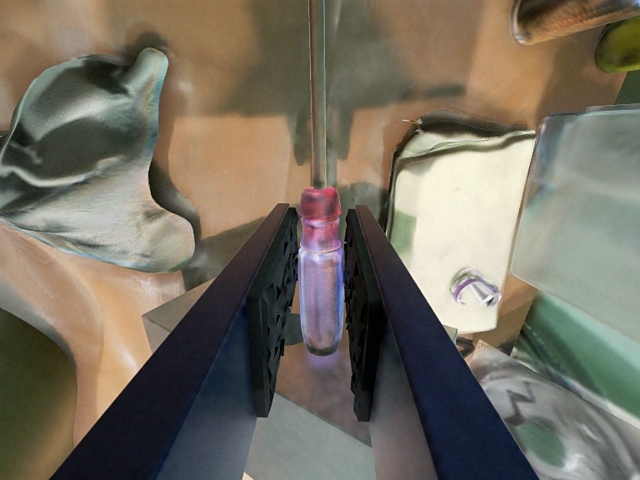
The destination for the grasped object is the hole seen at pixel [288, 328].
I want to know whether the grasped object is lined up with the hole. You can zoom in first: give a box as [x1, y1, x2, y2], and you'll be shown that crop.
[210, 230, 460, 480]
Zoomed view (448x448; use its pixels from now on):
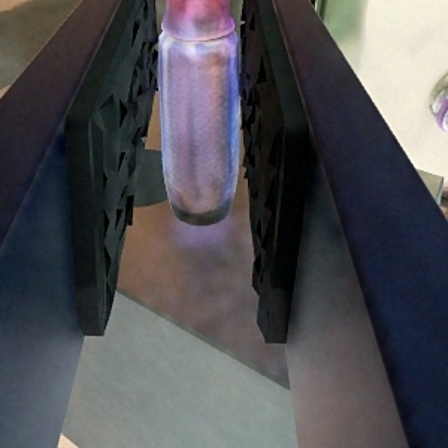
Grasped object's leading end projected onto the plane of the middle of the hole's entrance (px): (201, 214)

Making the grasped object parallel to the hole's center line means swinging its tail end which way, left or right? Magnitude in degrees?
0°
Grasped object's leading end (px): (201, 208)

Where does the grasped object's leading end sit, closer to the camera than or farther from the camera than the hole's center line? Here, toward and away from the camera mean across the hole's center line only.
Closer
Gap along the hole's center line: 1.4 mm
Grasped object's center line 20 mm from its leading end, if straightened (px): (199, 122)
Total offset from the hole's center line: 18.3 mm
